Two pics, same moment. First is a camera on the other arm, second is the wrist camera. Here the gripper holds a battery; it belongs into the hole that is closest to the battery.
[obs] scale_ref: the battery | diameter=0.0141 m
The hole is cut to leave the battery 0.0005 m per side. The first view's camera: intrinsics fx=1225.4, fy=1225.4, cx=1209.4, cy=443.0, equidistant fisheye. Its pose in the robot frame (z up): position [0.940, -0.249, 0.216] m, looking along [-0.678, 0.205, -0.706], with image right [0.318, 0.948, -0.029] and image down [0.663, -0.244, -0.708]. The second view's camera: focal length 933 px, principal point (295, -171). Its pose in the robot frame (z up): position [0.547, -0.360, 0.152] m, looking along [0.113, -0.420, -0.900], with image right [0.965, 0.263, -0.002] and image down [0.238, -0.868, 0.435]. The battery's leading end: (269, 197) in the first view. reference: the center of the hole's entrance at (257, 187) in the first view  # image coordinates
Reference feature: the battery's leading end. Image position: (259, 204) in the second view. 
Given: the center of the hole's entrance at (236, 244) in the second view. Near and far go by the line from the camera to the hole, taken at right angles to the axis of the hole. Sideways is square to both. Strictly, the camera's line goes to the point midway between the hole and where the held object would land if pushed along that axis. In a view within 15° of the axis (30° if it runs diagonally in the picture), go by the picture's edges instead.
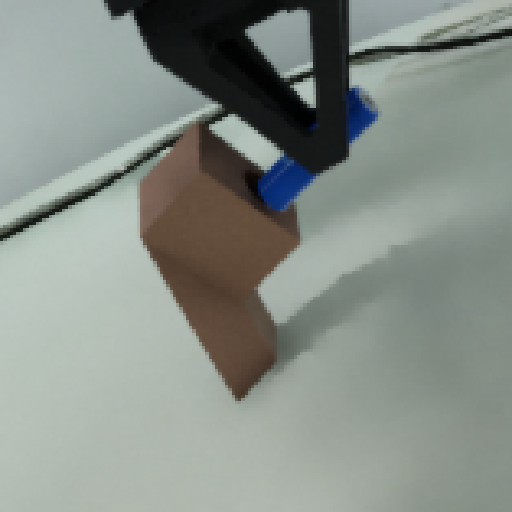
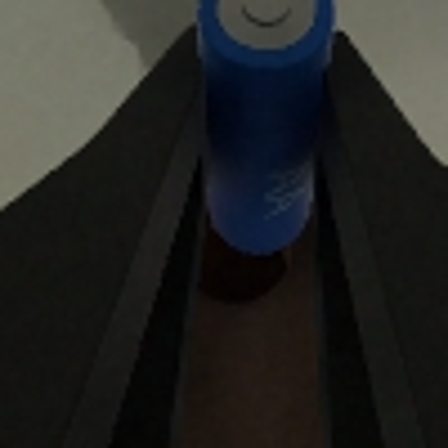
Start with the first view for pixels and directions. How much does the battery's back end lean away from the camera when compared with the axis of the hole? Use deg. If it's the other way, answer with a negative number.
0
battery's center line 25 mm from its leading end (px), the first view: (317, 148)
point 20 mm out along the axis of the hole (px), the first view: (296, 148)
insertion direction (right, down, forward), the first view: [-0.80, 0.59, -0.09]
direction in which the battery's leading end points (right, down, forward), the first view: [-0.79, 0.60, -0.09]
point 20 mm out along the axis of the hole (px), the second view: (237, 181)
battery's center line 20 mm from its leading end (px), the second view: (261, 138)
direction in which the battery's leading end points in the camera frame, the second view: [-0.04, 0.70, 0.72]
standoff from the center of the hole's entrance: 1.6 mm
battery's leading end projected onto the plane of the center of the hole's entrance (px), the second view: (259, 208)
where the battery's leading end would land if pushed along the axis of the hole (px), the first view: (266, 200)
